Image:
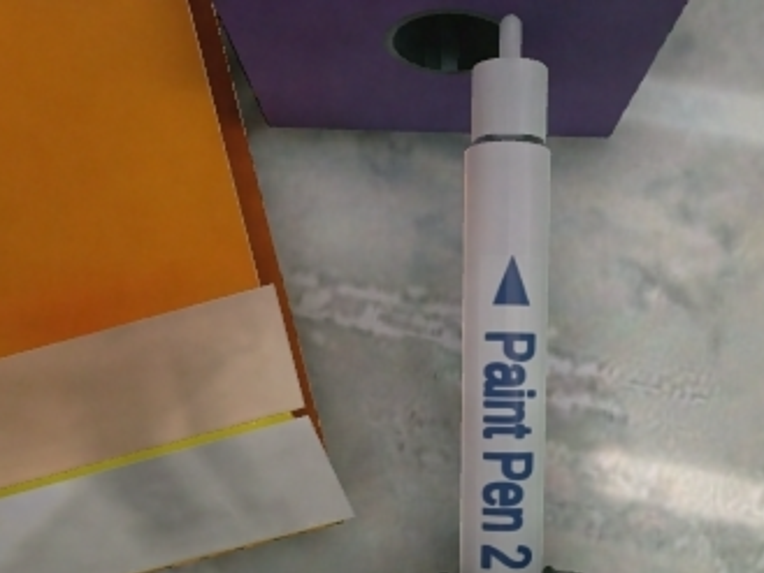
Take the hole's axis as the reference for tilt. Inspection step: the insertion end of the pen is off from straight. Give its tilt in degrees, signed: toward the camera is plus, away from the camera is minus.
7°

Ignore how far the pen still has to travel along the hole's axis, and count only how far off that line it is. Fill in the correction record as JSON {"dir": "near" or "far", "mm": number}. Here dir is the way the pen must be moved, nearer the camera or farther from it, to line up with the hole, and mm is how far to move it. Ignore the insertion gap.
{"dir": "far", "mm": 8.1}

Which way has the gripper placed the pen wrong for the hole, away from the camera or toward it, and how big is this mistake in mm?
Toward the camera, 8.1 mm.

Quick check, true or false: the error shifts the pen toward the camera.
True

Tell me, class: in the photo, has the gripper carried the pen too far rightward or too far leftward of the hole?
It has carried it too far rightward.

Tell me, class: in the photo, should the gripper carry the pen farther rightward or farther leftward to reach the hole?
It should carry it farther leftward.
